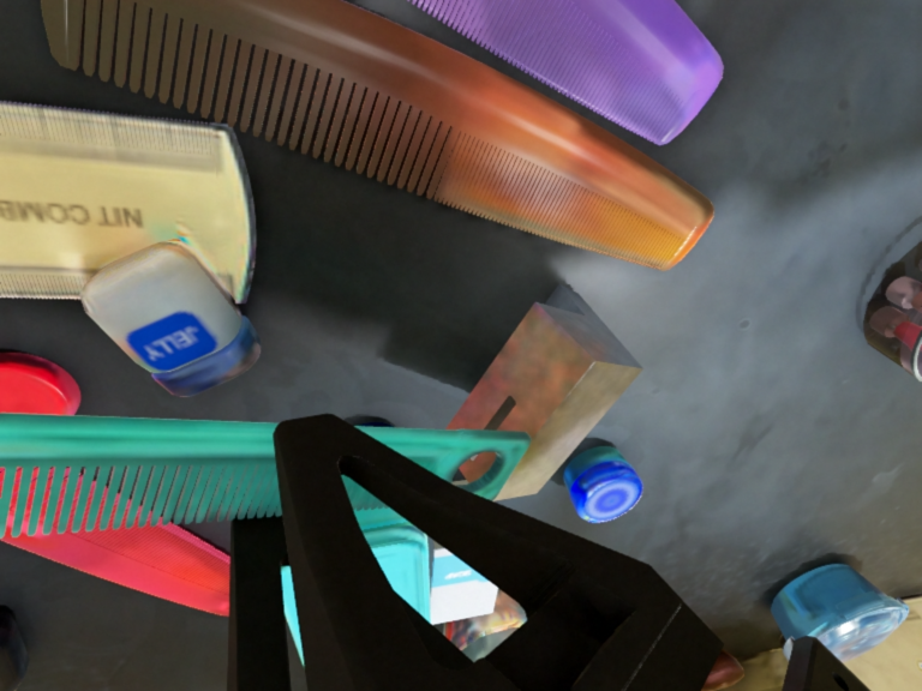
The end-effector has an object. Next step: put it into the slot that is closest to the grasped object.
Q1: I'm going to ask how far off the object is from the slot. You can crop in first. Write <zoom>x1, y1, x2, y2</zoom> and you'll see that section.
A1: <zoom>140, 171, 660, 691</zoom>
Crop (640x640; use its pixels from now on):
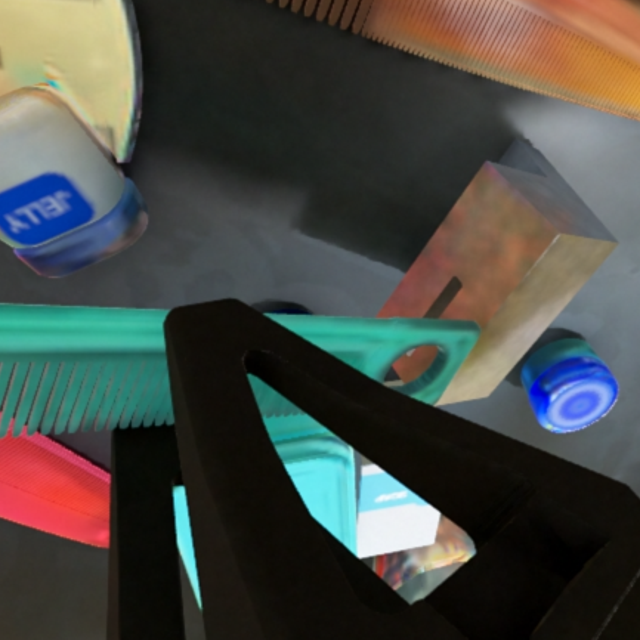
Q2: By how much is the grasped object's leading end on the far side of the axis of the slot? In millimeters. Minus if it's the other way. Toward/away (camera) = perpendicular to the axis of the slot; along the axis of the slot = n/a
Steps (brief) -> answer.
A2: Leading end at (456, 365), slot at (431, 316)
Gap along the axis ≈ 10.0 mm
Pushed straight in, it lands at (479, 362)
Its miss has a component of 44.8 px toward the camera
Scale that way ≈ 2.8 px/mm
Offset = 44.8 / 2.8 = 16.0 mm
=> -16.0
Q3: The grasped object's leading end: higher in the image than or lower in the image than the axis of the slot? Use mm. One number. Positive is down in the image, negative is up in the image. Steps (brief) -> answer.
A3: Leading end at (456, 365), slot at (431, 316)
Gap along the axis ≈ 10.0 mm
Pushed straight in, it lands at (479, 362)
Its miss has a component of 48.5 px down in the image
Scale that way ≈ 3.63 px/mm
Offset = 48.5 / 3.63 = 13.4 mm
=> 13.4
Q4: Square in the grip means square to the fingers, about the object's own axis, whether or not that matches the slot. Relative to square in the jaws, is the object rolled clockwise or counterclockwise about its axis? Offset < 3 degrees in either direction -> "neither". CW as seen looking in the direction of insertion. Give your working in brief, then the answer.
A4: Across its leading end, its midline runs from (432, 403) to (482, 324)
Square in the fingers, that would run from (429, 399) to (485, 328)
So it's rolled about 6° counterclockwise
=> counterclockwise
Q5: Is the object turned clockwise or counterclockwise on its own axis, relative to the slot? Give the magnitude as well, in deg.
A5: counterclockwise, 5 degrees
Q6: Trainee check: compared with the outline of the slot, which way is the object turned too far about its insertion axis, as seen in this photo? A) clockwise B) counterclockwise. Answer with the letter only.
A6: B
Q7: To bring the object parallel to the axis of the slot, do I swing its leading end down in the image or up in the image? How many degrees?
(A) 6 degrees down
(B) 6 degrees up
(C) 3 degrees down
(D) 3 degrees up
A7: D
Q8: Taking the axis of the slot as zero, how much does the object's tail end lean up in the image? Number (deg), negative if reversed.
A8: 3
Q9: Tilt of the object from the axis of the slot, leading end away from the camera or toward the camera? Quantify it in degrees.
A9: toward, 6 degrees
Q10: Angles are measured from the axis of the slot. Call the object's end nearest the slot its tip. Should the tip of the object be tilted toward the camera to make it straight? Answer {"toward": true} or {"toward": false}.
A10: {"toward": false}
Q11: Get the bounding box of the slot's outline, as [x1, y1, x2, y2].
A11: [401, 274, 463, 357]
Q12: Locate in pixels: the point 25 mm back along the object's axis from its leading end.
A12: (381, 367)
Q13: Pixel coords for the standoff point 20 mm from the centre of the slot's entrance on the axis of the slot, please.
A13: (383, 317)
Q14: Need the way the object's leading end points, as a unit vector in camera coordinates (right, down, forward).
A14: [0.77, 0.13, 0.63]
